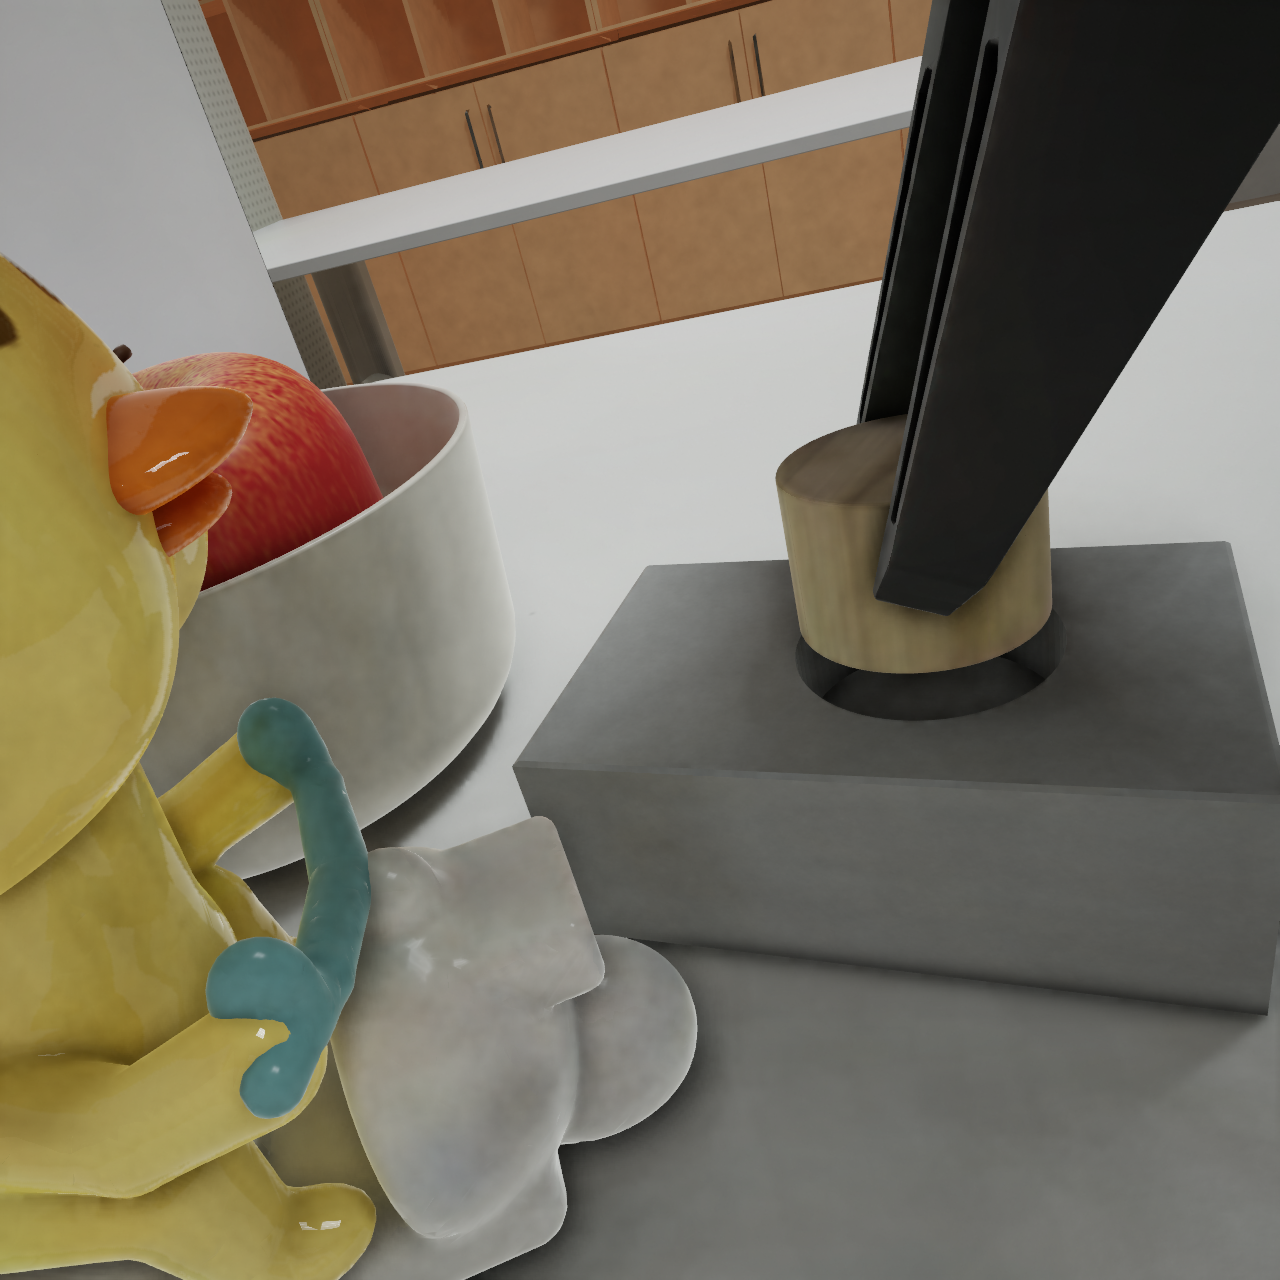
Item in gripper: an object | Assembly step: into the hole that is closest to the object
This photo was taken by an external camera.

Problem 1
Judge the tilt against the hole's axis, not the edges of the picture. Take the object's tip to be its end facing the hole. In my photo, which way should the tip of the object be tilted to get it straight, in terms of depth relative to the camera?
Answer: Away from the camera
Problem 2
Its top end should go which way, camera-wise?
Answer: Toward the camera.
